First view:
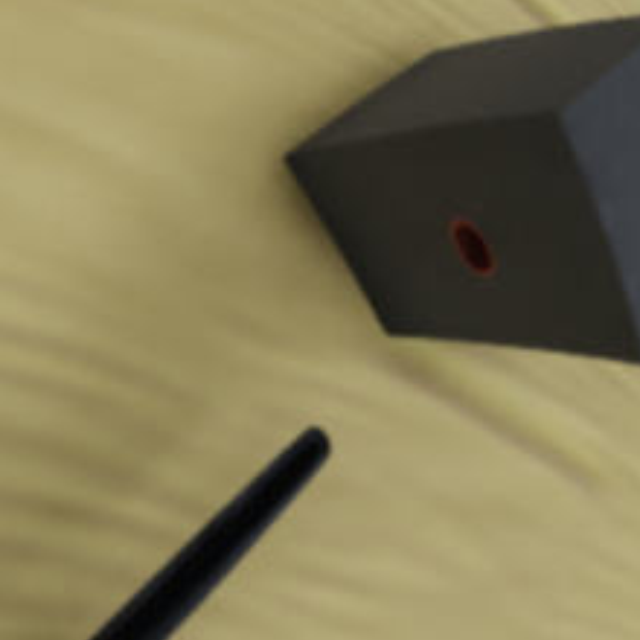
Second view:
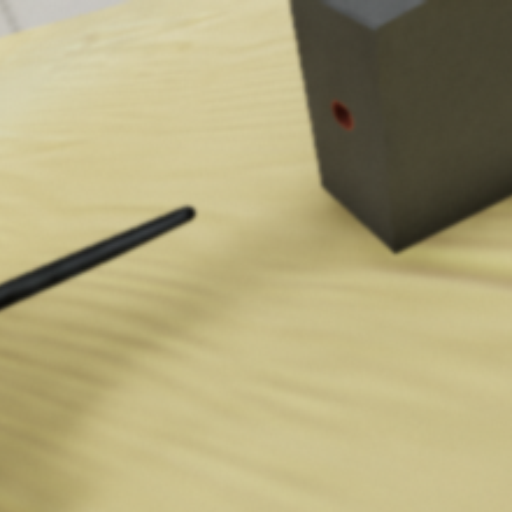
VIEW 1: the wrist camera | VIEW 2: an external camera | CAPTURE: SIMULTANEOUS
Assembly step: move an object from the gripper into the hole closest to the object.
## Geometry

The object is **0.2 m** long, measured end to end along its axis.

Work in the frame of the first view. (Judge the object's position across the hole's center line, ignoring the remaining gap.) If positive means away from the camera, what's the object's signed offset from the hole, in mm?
+2.9 mm

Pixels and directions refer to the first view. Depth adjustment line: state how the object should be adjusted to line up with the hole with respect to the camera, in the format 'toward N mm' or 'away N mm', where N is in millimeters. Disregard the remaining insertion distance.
toward 2.9 mm

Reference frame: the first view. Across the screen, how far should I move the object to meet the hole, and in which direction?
3.4 mm to the left

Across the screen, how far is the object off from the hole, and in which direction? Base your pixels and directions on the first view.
3.4 mm to the right

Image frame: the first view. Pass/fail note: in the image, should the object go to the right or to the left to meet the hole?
To the left

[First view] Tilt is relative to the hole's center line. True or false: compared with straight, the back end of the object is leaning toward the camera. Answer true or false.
true

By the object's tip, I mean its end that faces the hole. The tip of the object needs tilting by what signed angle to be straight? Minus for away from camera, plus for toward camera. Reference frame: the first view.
+4.0°
